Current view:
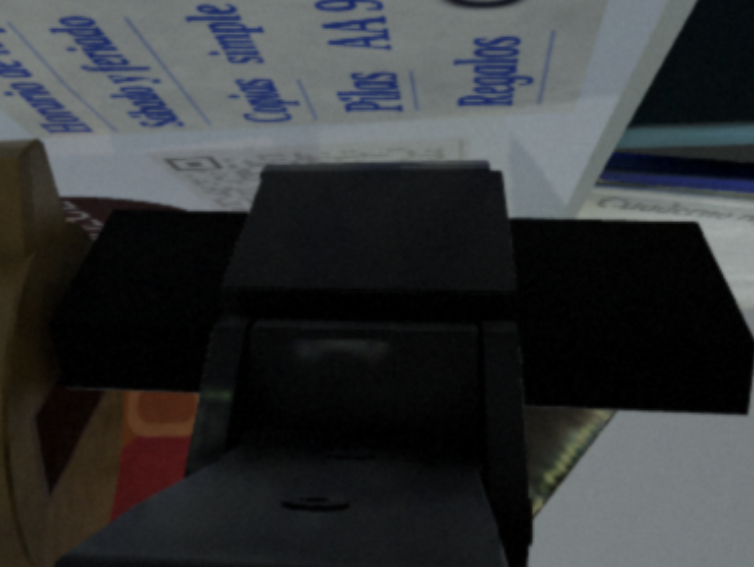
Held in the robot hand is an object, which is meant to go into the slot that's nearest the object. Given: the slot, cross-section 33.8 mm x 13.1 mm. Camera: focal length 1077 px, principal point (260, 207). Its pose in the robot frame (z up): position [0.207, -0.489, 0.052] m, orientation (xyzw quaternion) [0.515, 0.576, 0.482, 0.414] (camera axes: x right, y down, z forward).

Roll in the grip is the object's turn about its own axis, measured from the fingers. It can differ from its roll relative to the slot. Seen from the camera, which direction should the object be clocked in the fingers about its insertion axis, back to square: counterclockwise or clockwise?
clockwise
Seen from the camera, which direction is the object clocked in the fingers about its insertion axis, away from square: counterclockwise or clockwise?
counterclockwise
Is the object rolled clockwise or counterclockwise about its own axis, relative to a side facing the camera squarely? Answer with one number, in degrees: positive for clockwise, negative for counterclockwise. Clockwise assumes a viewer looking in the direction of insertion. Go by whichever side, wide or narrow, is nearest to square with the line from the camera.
-35
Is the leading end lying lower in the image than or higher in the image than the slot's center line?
Higher
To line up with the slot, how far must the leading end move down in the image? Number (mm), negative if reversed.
16.8
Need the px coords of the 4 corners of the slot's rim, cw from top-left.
(97, 316), (107, 384), (49, 496), (35, 417)
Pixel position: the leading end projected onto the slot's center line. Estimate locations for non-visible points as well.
(85, 399)
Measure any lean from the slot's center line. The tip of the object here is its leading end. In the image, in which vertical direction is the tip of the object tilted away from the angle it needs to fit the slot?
Up
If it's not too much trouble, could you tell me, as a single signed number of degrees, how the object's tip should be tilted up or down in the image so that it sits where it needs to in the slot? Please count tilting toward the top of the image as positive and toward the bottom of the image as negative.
-3°
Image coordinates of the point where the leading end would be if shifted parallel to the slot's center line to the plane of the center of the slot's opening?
(76, 293)
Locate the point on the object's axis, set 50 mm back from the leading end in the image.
(398, 300)
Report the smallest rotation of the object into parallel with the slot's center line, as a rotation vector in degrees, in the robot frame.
[-3, -1, -1]
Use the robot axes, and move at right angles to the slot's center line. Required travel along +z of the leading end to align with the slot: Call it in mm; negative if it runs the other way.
16.9
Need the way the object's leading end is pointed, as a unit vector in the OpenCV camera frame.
[-0.99, -0.01, 0.17]
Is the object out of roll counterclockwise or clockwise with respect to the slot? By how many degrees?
Counterclockwise, 11 degrees
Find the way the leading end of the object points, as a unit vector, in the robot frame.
[0.29, -0.96, -0.06]
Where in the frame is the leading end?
(87, 292)
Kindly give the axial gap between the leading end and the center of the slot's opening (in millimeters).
1.7 mm
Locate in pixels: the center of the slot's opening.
(75, 399)
